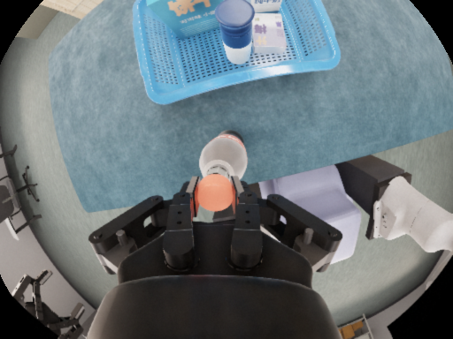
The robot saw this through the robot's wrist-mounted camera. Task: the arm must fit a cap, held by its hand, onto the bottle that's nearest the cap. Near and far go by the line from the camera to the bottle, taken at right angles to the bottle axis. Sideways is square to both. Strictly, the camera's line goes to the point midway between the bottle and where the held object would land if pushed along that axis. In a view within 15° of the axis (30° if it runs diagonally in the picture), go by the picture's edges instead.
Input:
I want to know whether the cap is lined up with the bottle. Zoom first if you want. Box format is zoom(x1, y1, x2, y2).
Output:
zoom(170, 140, 270, 240)
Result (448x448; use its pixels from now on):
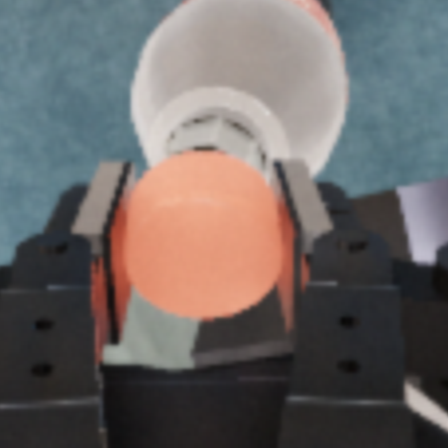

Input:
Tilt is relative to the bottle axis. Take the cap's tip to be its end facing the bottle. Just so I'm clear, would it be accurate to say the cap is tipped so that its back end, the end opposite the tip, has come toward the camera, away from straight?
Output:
No

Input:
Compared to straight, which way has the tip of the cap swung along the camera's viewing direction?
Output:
Toward the camera

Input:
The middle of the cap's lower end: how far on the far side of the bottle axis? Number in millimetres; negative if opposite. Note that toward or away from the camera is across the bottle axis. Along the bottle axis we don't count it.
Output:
2

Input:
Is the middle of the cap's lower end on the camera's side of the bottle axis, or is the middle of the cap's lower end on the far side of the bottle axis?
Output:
far side

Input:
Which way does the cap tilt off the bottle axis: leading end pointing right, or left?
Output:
left

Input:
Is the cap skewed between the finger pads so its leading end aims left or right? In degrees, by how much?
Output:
left, 1°
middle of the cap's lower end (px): [202, 210]
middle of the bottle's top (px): [204, 192]
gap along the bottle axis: 5 mm
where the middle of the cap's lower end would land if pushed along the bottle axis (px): [206, 200]
